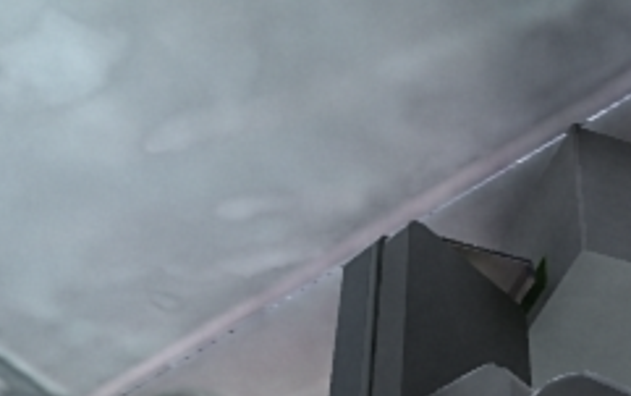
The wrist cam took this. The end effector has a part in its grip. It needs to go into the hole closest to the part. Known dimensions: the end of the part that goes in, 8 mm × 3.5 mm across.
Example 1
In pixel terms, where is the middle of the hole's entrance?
(530, 292)

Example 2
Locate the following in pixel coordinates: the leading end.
(521, 289)

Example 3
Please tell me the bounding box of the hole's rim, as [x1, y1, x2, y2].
[516, 255, 546, 329]

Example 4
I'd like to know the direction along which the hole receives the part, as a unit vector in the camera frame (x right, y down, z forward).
[0.93, 0.25, 0.27]

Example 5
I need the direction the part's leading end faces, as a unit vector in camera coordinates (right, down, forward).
[0.90, 0.24, 0.35]

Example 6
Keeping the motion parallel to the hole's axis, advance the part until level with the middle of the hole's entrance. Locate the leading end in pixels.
(539, 293)

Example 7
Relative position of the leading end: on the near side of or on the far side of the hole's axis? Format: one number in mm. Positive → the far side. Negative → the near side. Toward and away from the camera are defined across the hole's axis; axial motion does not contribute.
-3.5

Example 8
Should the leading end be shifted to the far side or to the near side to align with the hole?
Far side

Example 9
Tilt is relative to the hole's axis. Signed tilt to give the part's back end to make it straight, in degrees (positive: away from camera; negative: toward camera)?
+5°
